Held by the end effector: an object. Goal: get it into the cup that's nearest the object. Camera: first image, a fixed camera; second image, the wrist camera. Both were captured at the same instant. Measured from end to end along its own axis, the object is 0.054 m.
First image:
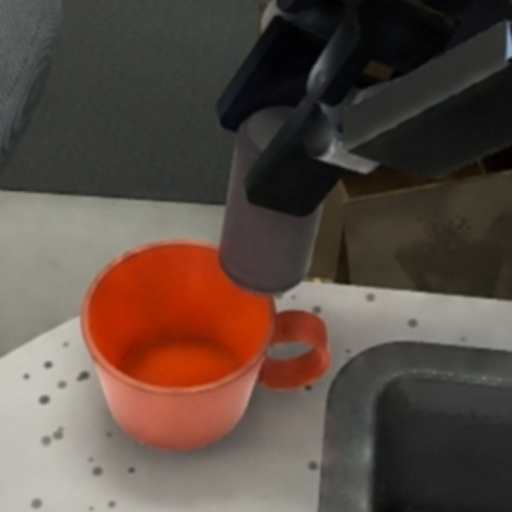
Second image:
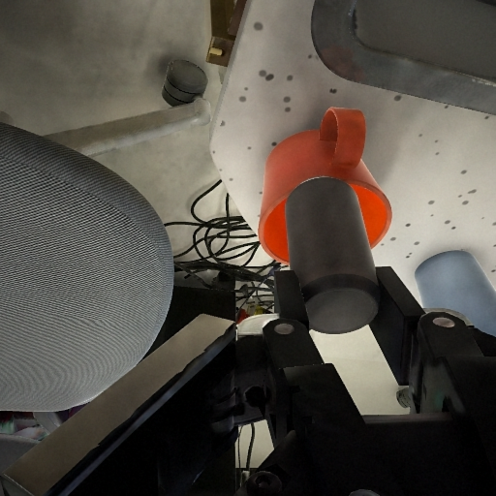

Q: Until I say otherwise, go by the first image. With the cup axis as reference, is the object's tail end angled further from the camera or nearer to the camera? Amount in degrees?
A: 5° further
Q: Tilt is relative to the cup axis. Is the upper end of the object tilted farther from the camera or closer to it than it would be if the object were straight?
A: farther
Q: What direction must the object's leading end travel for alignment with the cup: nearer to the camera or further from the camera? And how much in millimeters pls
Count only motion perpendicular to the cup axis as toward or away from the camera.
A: 11.5 mm nearer
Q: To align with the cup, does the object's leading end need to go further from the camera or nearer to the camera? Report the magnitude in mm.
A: 11.5 mm nearer
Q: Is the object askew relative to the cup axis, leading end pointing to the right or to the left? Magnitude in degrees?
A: 5° left
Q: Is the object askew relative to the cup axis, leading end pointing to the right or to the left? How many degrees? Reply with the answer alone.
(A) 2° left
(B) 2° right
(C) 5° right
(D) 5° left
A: D
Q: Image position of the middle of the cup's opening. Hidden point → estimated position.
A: [179, 312]
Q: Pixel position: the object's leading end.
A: [262, 267]
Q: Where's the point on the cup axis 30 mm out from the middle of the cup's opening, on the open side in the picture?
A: [180, 246]
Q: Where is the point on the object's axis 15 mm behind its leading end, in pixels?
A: [269, 232]
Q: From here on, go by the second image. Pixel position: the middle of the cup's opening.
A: [325, 229]
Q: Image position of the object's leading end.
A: [320, 200]
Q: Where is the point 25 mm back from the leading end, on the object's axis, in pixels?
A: [328, 246]
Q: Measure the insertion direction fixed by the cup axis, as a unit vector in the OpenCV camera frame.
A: [-0.08, -0.77, 0.63]
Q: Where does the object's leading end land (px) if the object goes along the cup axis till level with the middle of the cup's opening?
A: [316, 186]
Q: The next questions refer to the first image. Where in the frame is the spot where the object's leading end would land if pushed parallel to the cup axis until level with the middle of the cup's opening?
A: [261, 284]
